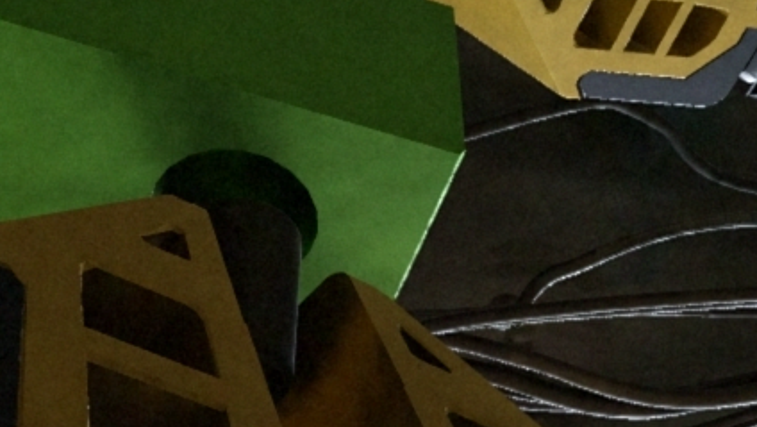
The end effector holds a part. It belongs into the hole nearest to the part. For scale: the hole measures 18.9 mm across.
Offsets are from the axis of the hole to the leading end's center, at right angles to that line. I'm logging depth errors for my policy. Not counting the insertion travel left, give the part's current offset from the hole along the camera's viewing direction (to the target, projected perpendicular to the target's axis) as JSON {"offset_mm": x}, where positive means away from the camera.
{"offset_mm": -1}
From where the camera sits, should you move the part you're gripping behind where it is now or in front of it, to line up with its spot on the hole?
Behind
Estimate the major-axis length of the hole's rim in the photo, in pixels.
172 px
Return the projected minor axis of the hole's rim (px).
133 px
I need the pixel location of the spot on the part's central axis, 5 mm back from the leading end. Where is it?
(235, 275)
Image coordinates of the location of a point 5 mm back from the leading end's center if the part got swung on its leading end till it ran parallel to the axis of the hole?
(231, 270)
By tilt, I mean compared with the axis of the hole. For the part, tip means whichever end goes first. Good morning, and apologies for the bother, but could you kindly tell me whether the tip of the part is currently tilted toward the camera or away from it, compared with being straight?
Toward
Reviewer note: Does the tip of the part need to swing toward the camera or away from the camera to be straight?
The tip needs to swing 8° away from the camera.
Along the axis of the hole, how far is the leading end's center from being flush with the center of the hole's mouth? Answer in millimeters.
4 mm
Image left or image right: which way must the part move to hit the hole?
Image left
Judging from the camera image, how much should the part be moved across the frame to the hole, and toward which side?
1 mm toward the left
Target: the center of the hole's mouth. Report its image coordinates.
(232, 218)
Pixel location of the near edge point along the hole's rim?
(246, 150)
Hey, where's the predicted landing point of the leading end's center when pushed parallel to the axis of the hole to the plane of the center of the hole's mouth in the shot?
(242, 216)
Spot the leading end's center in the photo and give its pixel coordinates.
(237, 239)
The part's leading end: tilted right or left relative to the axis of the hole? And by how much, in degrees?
left, 6 degrees
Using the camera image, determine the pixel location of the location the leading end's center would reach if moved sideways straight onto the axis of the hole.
(228, 242)
